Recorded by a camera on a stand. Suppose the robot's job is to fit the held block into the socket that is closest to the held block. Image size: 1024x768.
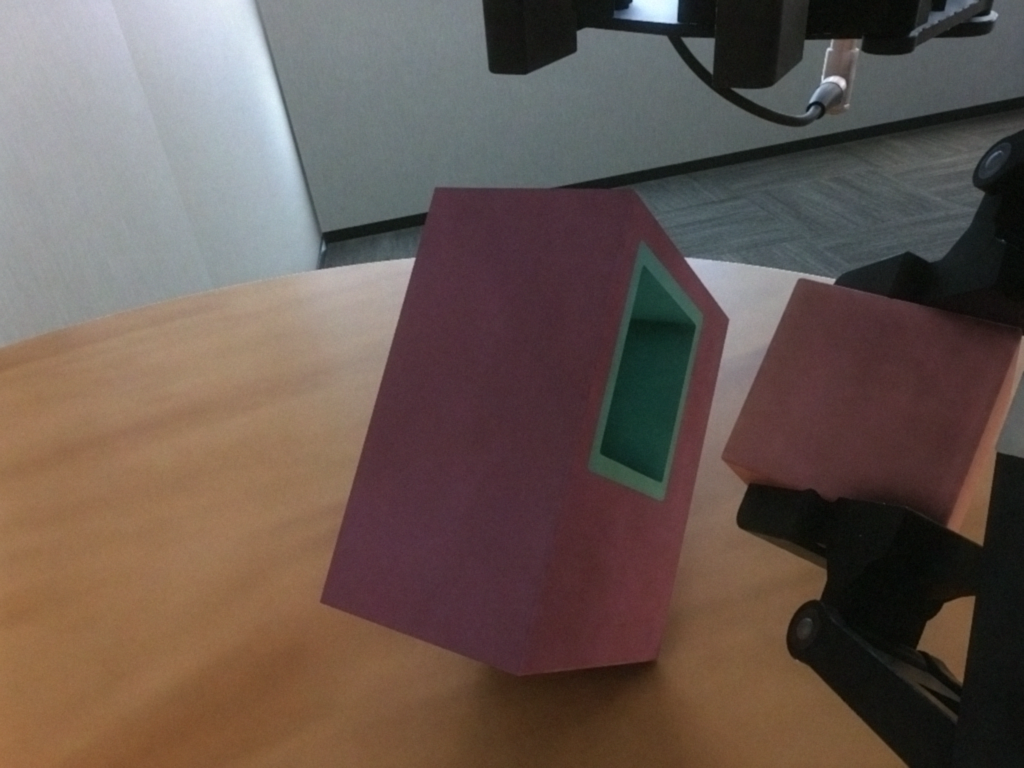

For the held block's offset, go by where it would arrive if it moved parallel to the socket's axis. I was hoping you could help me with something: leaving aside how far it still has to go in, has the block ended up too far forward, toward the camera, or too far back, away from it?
forward
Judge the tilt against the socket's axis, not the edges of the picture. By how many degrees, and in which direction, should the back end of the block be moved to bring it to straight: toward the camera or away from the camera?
3.3°, away from the camera
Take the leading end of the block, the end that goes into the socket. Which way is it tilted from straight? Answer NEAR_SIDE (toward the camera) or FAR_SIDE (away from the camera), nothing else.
FAR_SIDE
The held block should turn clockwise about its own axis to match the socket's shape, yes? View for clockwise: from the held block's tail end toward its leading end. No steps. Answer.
No
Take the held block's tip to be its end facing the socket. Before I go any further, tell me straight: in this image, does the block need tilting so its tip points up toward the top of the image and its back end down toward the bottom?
No
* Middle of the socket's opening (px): (653, 382)
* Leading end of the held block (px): (777, 396)
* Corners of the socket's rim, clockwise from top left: (643, 263), (696, 325), (661, 483), (599, 453)
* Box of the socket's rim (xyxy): [599, 263, 696, 483]
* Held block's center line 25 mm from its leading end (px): (942, 449)
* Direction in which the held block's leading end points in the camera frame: [-0.78, -0.30, 0.54]
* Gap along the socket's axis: 22 mm
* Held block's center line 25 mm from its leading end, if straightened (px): (950, 420)
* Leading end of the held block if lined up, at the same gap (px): (779, 399)
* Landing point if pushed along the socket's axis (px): (650, 379)
